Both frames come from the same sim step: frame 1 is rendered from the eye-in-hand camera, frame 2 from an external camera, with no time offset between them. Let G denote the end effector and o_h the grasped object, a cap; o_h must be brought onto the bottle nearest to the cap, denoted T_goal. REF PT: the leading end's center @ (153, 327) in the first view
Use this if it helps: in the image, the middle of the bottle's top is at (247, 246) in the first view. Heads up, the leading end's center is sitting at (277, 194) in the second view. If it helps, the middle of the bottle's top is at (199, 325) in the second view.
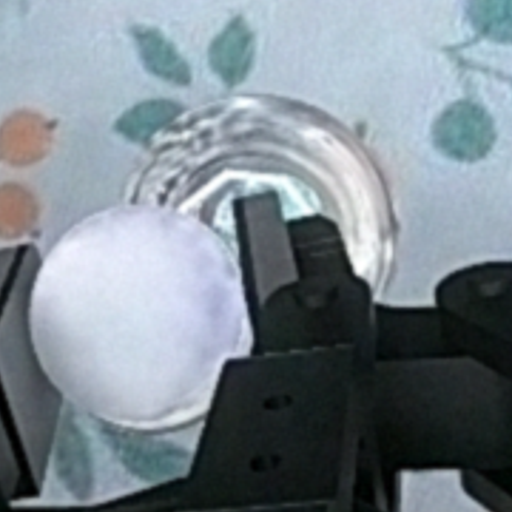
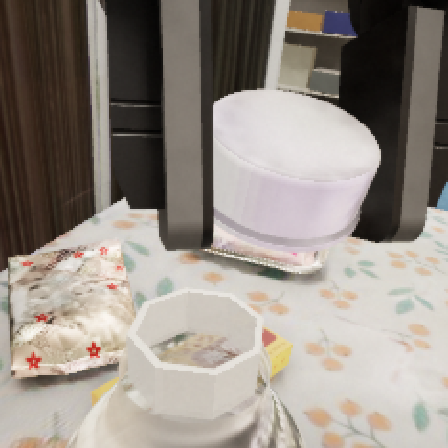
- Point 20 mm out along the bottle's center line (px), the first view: (242, 251)
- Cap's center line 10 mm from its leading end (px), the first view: (141, 315)
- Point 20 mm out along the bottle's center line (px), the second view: (205, 229)
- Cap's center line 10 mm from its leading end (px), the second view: (289, 147)
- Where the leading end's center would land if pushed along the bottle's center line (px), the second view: (262, 296)
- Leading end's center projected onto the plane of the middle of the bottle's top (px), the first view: (169, 312)

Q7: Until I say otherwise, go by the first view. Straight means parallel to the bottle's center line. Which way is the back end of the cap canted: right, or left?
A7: It's canted left.

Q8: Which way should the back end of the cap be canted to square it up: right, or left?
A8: It should be canted right.

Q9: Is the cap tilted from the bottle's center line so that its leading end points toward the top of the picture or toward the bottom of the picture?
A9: Down

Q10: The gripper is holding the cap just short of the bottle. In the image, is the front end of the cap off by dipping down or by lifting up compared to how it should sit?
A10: down

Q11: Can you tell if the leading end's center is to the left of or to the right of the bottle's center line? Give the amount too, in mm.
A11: Left, 13 mm

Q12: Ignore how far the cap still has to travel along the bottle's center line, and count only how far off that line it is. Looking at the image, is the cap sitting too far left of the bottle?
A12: Yes

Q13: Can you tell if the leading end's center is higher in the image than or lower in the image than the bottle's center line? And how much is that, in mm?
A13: Lower, 11 mm

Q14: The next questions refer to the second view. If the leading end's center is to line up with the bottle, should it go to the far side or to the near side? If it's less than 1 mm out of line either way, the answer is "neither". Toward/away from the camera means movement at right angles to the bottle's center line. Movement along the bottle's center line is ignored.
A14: Near side

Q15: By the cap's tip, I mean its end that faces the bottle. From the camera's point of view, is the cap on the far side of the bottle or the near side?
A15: The far side

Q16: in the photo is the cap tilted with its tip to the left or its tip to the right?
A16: left

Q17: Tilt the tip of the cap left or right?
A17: Right
